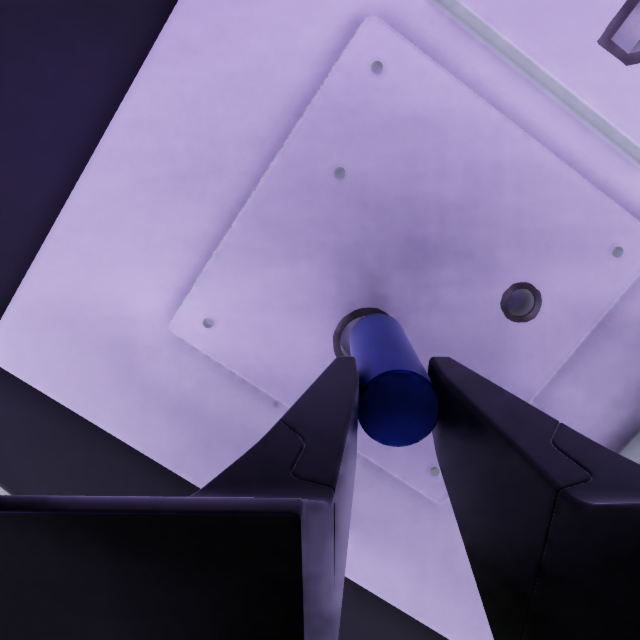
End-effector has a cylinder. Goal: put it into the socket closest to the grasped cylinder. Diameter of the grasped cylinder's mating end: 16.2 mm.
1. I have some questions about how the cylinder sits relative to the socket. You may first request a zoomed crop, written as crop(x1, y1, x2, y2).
crop(260, 270, 470, 480)
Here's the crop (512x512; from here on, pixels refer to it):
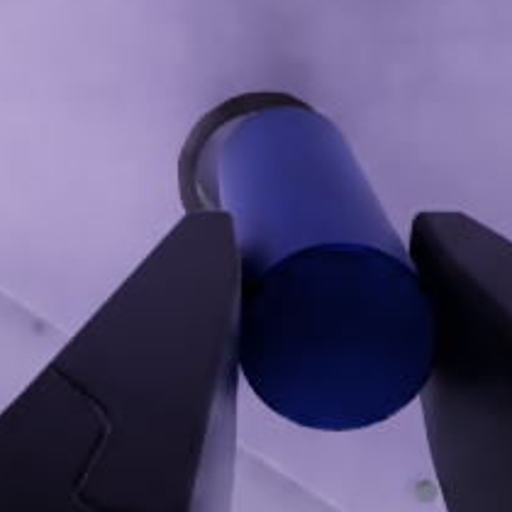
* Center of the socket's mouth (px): (261, 176)
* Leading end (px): (285, 170)
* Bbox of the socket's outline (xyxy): [195, 112, 327, 238]
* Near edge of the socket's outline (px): (240, 115)
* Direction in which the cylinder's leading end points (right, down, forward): [0.03, -0.23, 0.97]
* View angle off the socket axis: 16°
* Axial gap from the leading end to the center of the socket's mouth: 13 mm
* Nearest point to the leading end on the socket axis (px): (269, 204)
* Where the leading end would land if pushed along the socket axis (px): (275, 144)
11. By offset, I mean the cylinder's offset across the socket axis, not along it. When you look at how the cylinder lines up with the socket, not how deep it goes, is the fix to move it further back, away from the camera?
Yes
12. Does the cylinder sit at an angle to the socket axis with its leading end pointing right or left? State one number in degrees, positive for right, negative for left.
1
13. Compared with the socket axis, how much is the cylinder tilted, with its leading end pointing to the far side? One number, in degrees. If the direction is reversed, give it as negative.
0
